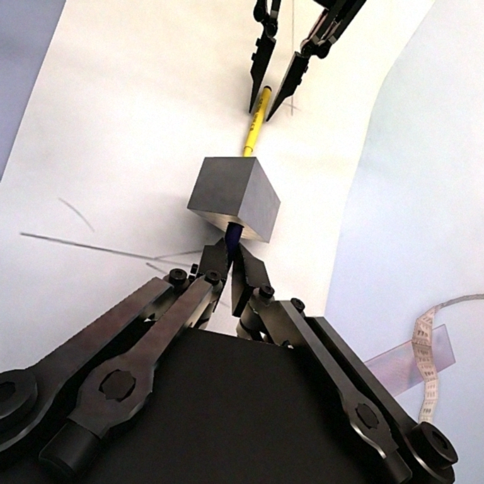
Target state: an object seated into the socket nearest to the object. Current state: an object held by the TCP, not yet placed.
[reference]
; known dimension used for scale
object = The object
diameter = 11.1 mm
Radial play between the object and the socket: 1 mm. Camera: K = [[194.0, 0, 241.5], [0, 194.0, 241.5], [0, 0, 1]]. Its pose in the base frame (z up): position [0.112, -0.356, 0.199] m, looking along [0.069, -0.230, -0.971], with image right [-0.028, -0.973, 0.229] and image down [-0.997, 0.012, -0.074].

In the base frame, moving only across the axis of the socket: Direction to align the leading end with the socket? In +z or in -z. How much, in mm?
Can't tell exactly from this view: probably between 13.0 mm -z and 1.0 mm -z. A closer look or another angle would help.
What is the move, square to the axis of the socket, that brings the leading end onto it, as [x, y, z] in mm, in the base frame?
[-0.4, -1.1, -7.5]
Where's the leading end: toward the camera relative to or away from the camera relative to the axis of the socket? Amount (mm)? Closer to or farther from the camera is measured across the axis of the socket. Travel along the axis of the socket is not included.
Can't tell exactly from this view: probably between 14.0 mm toward and 1.0 mm away. A closer look or another angle would help.
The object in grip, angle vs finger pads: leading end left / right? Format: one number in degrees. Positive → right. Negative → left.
1
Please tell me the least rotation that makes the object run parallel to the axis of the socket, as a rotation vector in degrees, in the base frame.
[0, 0, -1]
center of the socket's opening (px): [236, 224]
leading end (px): [235, 225]
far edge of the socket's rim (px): [235, 226]
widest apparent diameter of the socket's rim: 17 px
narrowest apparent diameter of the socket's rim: 4 px
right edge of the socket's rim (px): [244, 227]
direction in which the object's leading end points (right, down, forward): [0.28, -0.95, 0.13]
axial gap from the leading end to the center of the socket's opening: 2.4 mm
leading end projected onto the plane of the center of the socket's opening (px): [236, 222]
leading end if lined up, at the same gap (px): [235, 227]
